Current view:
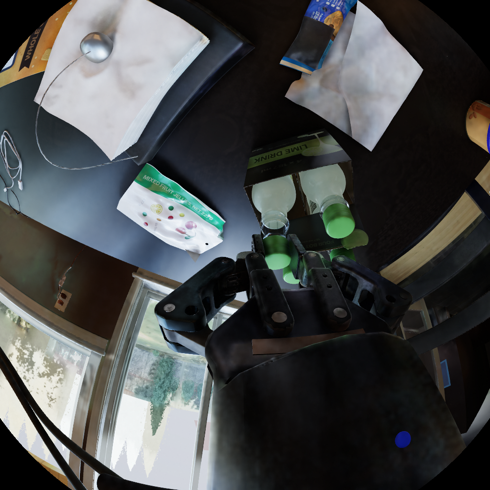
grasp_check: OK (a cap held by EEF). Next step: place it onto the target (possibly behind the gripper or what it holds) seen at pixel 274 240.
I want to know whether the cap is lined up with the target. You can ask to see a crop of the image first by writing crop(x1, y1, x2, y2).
crop(210, 190, 310, 290)
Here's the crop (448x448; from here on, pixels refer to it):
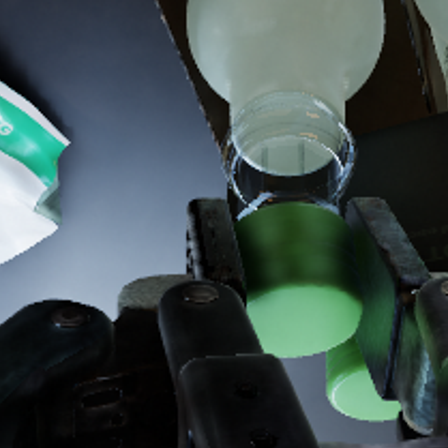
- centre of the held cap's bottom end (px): (286,244)
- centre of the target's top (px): (289,227)
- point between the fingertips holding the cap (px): (284,245)
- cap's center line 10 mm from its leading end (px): (292,287)
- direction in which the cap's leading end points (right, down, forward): [-0.01, -0.79, 0.62]
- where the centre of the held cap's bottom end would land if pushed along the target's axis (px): (286,227)

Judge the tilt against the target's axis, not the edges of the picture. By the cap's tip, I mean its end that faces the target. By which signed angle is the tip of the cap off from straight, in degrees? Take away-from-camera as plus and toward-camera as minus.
-5°

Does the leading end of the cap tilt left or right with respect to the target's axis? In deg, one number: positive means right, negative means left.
-5

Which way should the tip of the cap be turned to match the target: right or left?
Right
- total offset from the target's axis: 0.6 mm
